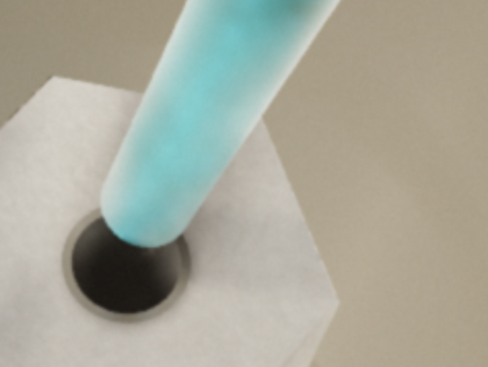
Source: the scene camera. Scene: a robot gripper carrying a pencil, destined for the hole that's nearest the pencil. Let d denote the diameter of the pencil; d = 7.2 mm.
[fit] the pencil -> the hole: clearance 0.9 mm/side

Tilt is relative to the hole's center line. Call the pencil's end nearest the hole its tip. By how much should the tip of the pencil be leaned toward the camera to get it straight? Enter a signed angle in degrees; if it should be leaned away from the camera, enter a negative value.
5°

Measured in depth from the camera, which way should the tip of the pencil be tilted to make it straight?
Toward the camera

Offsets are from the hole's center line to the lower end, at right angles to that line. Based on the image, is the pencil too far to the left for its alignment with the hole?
No

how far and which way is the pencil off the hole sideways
1.0 mm right

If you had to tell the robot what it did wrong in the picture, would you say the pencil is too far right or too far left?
I'd say it's too far right.

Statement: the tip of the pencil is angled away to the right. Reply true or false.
false

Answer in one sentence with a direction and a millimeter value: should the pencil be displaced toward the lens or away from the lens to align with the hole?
It should be displaced 1.6 mm toward the lens.
